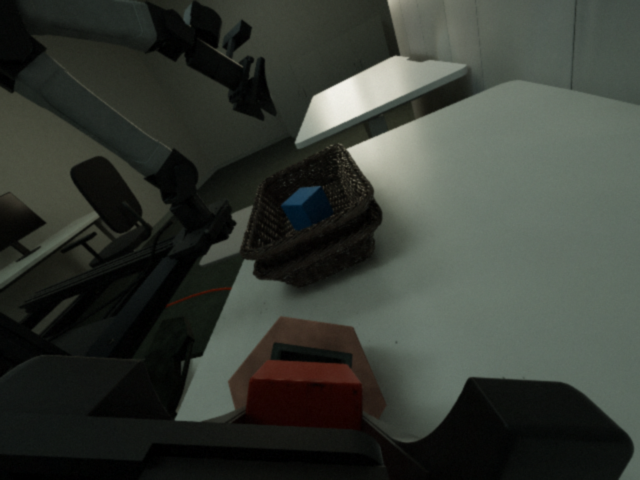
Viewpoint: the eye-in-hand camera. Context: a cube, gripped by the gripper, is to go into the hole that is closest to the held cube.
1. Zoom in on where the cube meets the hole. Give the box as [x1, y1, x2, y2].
[190, 280, 390, 480]
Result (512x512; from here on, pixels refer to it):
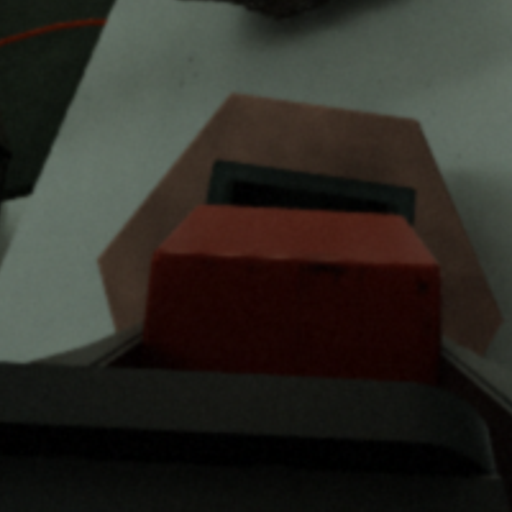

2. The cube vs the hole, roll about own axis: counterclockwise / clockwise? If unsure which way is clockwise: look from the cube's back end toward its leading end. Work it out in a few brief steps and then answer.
Across its leading end, its midline runs from [184, 321] to [401, 332]
Matched to the hole, that would run from [186, 311] to [401, 343]
So it's rolled about 5° counterclockwise
So: counterclockwise

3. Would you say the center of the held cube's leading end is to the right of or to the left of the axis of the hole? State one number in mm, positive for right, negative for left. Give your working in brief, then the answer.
Leading end at [293, 327], hole at [299, 290]
Gap along the axis ≈ 35.5 mm
Pushed straight in, it lands at [295, 299]
Its miss has a component of 3.6 px left
Scale that way ≈ 3.6 px/mm
Offset = 3.6 / 3.6 = 1.0 mm
So: -1.0

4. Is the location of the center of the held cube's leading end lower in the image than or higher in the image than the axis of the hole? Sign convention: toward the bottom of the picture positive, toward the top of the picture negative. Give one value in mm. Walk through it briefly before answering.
Leading end at [293, 327], hole at [299, 290]
Gap along the axis ≈ 35.5 mm
Pushed straight in, it lands at [295, 299]
Its miss has a component of 9.6 px toward the bottom of the picture
Scale that way ≈ 4.1 px/mm
Offset = 9.6 / 4.1 = 2.3 mm
So: +2.3

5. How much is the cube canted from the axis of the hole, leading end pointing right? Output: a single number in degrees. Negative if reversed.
0

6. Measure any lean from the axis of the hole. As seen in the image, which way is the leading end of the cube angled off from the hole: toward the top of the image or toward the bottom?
top

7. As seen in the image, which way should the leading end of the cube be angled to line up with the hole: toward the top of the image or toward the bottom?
bottom

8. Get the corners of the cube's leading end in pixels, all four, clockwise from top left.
[196, 203], [404, 214], [398, 461], [172, 450]

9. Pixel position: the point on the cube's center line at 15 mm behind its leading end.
[292, 351]

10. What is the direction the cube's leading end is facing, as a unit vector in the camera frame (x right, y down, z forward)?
[-0.03, 0.26, 0.96]

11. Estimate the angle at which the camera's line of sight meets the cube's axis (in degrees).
16°

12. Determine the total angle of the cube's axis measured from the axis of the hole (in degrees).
6°
